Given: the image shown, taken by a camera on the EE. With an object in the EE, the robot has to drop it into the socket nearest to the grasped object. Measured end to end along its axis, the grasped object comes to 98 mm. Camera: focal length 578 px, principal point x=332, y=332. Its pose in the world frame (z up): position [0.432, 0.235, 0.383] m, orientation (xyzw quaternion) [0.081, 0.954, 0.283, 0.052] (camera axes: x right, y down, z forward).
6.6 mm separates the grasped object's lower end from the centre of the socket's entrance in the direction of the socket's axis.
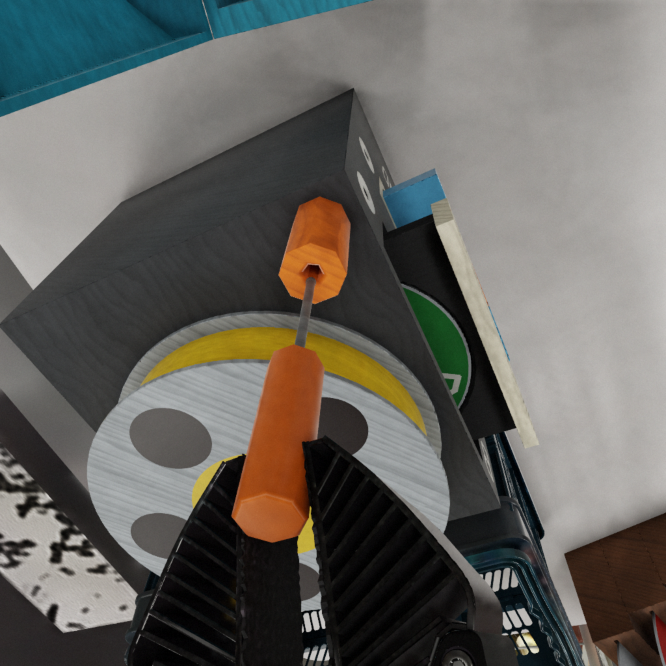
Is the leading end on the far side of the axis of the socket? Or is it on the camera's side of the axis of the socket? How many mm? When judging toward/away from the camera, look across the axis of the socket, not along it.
camera's side, 2 mm
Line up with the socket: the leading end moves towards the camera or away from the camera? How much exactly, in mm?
away, 2 mm
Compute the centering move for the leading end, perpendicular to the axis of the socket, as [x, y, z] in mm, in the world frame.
[0.5, 1.4, 0.0]
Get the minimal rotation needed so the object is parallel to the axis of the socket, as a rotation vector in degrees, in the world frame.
[0, 0, 0]
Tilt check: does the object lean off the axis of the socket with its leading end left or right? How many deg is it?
left, 0.1°
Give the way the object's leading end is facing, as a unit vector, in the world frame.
[0.00, 0.00, -1.00]
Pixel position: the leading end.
x=311, y=279
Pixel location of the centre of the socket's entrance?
x=312, y=274
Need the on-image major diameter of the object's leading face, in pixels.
11 px
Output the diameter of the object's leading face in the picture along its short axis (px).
9 px
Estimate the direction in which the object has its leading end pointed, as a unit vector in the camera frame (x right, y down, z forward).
[0.05, -0.55, 0.83]
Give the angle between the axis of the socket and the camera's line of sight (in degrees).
28.0°
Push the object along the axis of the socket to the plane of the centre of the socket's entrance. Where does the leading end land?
x=312, y=270
